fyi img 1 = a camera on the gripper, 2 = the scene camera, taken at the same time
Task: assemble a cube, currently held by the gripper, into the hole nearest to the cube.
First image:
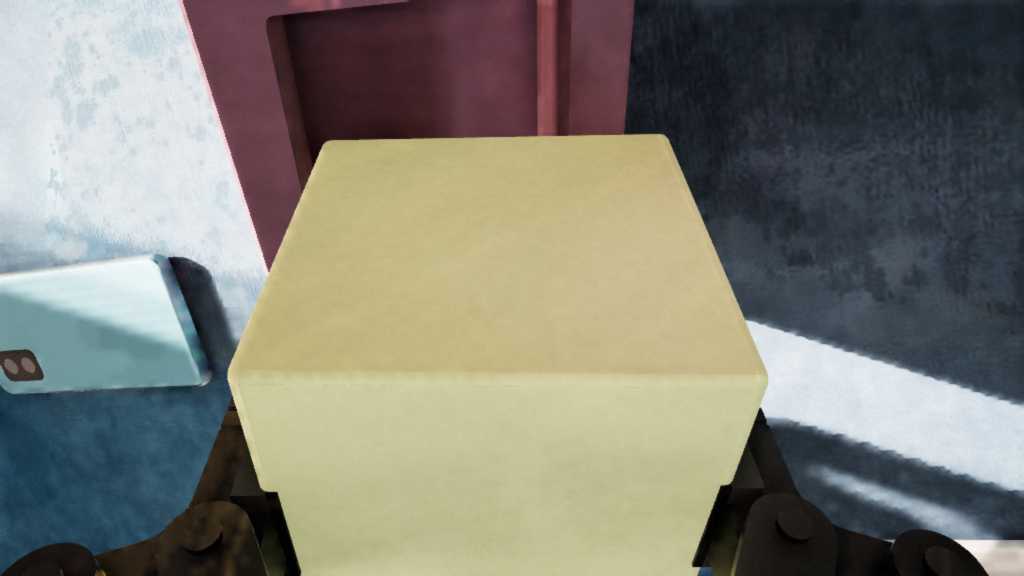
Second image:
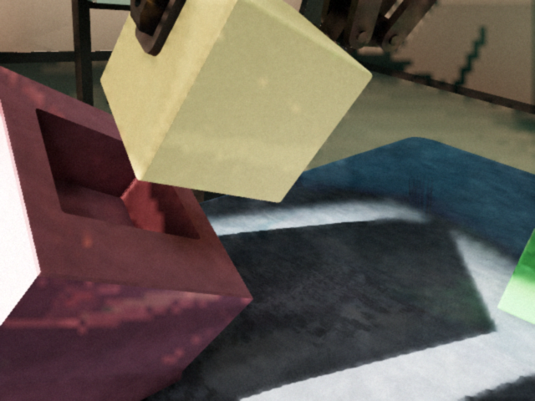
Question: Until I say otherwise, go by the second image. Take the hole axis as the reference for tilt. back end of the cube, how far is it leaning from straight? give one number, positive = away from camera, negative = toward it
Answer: -6°

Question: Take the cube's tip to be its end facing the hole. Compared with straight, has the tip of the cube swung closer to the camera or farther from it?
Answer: farther

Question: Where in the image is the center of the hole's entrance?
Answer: (119, 176)

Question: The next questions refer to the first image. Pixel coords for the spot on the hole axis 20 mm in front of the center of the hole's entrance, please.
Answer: (443, 182)

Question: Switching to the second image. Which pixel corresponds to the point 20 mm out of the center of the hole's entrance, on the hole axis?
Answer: (142, 146)

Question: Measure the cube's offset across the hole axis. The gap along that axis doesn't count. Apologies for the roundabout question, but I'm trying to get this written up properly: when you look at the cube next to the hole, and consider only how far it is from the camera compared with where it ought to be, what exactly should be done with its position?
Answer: Move it farther from the camera

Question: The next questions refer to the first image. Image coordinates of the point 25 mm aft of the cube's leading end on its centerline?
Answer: (494, 344)

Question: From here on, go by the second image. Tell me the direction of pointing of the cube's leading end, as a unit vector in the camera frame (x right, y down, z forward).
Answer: [-0.53, 0.74, 0.41]

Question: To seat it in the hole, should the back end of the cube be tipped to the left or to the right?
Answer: right

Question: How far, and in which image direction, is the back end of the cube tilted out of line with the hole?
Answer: 7° to the left

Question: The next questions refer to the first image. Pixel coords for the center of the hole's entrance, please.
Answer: (434, 147)

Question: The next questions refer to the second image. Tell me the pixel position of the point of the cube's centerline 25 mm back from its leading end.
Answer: (216, 98)

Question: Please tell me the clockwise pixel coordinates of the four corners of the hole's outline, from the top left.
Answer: (29, 104), (155, 154), (203, 243), (62, 212)

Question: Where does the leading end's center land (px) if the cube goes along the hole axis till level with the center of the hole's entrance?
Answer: (143, 202)

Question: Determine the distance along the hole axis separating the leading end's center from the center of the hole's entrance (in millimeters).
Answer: 38

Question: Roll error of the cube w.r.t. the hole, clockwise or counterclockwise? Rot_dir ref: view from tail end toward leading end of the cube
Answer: Clockwise

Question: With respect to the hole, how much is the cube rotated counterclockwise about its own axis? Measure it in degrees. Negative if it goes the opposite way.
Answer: -3

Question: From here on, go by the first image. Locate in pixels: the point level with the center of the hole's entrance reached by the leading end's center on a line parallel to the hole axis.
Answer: (467, 196)

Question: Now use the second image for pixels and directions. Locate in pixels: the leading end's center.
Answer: (189, 144)

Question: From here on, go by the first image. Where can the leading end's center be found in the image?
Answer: (492, 273)
